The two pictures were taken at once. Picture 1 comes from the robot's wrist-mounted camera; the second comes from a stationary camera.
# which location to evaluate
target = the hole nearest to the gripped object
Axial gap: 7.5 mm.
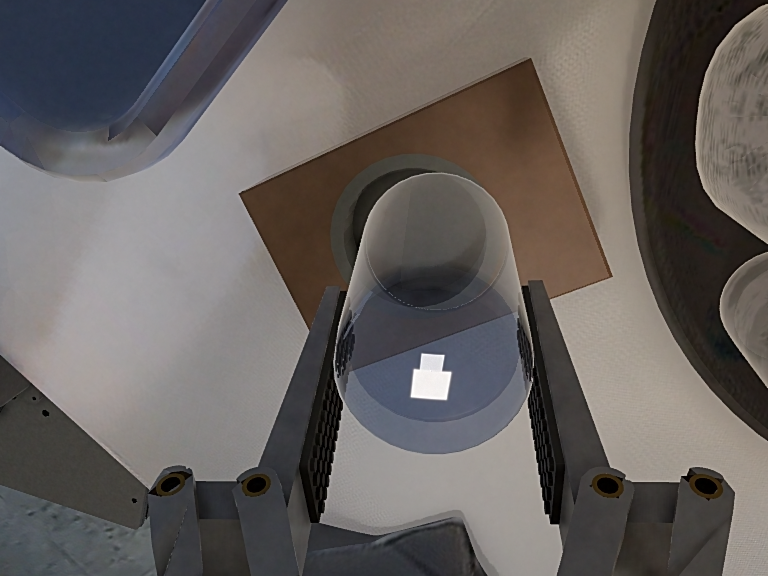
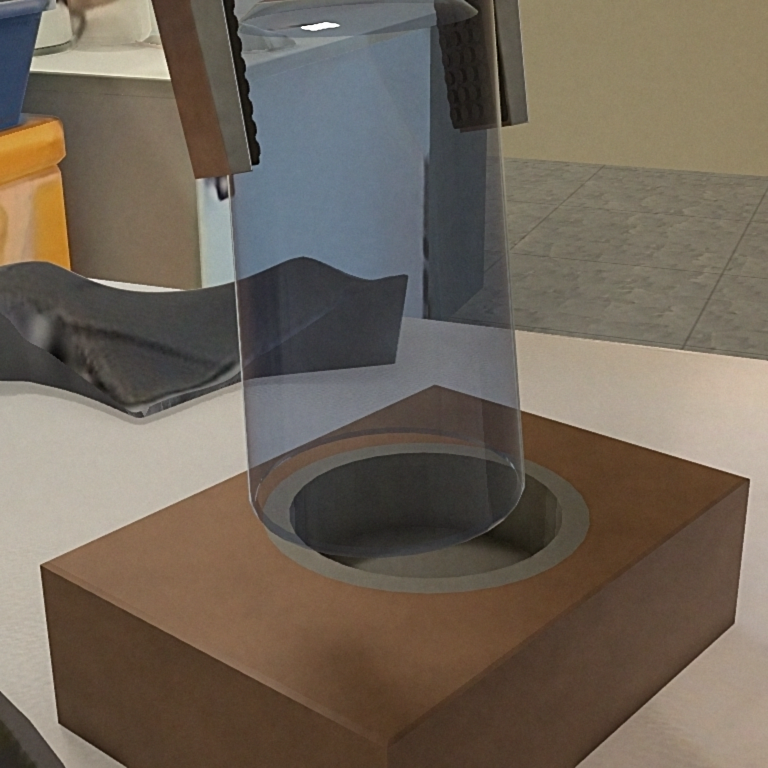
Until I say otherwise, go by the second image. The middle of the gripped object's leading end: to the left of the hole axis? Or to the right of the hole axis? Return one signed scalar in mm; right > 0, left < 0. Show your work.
Leading end at [387, 489], hole at [425, 509]
Gap along the axis ≈ 7.5 mm
Pushed straight in, it lands at [387, 518]
Its miss has a component of 38.0 px left
Scale that way ≈ 4.29 px/mm
Offset = 38.0 / 4.29 = 8.9 mm
So: -8.9
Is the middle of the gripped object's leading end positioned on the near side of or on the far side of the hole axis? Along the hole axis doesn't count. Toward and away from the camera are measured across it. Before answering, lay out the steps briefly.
The second image: leading end at [387, 489], hole at [425, 509]
The first image: leading end at [435, 244], hole at [414, 240]
Let g be the gap along the axis, d the offset away from the second image's camera, and s the offset to the right in the second image
s ≈ -8.9 mm
In the second image it looks 4.4 mm out along the axis: 0.89 g + 0.46 d + 0.01 s = 4.4
In the first image it looks -1.4 mm out along the axis: 0.28 g + 0.95 d - 0.12 s = -1.4
Solving: g = 7.5 mm, d = -4.8 mm
So: near side
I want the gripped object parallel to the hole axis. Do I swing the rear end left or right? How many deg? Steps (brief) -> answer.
Leading end at [387, 489]
50 mm back along its center line: [373, 282]
If it were straight, that would be at [386, 280]
The difference has a component of 13.0 px left
At about 4.65 px/mm, that's 13.0 / 4.65 = 2.8 mm
Its rear end leans asin(2.8 / 50) = 3° that way, so its leading end points right
So: 3° right
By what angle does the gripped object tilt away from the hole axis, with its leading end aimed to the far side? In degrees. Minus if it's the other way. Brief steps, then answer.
If it were straight, the gripped object would be seen about 64° from end-on
It's seen about 63° from end-on
Its rear end leans 64 - 63 = 1° to the near side, so its leading end points to the far side
So: 1
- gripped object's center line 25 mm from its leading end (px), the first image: [435, 262]
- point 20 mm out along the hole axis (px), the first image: [409, 252]
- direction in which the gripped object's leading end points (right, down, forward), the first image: [0.08, -0.34, 0.94]
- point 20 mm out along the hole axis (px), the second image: [426, 431]
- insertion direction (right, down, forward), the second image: [0.01, 0.93, 0.37]
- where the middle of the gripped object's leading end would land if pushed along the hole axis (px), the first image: [436, 239]
